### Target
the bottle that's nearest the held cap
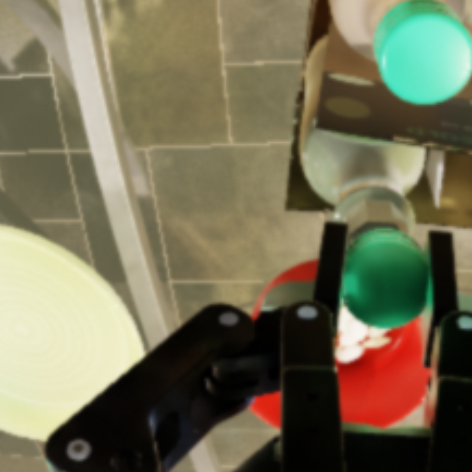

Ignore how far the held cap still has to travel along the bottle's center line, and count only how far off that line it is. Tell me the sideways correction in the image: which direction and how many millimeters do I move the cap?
Left, 1 mm

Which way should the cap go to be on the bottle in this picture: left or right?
left

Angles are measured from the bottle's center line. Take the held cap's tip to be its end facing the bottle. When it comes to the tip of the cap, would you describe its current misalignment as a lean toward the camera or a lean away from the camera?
Away

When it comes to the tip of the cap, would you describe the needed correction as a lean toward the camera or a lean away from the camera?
Toward

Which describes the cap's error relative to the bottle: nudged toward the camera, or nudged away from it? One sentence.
It's nudged away from the camera.

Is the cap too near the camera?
No

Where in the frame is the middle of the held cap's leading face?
(384, 270)

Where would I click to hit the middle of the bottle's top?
(376, 249)

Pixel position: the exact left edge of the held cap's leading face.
(341, 276)

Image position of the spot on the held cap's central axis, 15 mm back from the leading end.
(386, 285)

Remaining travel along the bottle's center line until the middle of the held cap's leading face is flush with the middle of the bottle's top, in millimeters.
5 mm

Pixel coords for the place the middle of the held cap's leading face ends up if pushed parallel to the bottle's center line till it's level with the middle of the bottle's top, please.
(382, 260)
